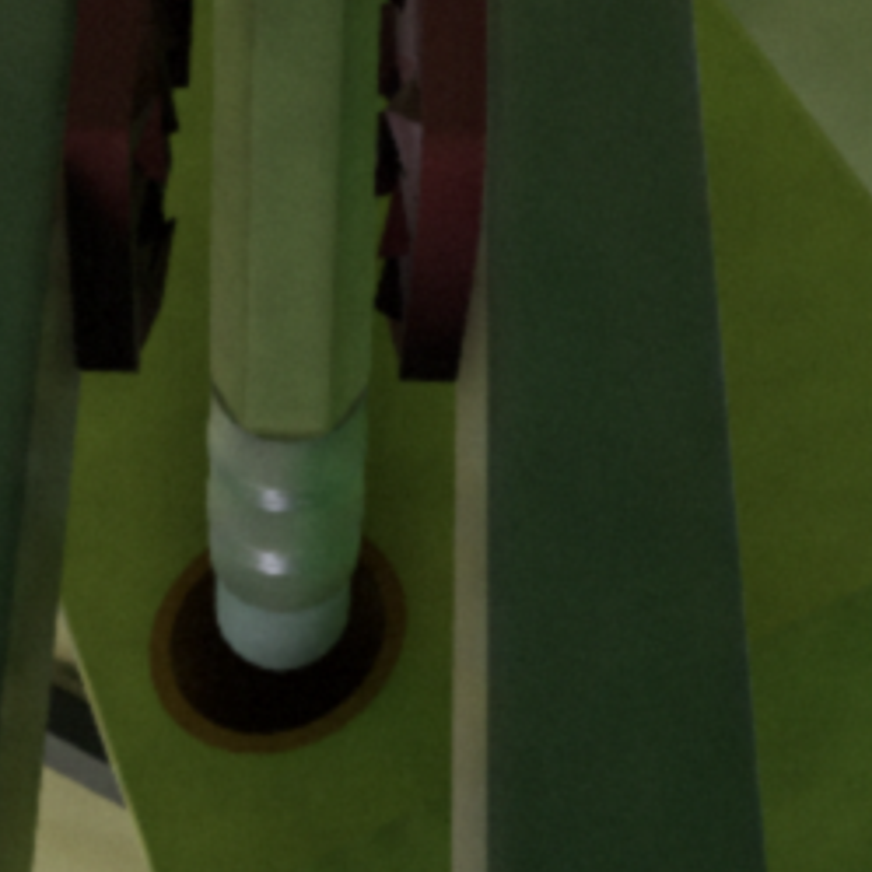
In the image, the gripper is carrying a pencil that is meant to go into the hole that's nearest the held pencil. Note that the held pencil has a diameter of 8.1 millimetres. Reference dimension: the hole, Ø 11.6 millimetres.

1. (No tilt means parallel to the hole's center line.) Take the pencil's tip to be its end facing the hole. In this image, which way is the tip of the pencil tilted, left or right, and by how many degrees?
Left, 12 degrees
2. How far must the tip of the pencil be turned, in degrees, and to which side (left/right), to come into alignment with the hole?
12 degrees, right
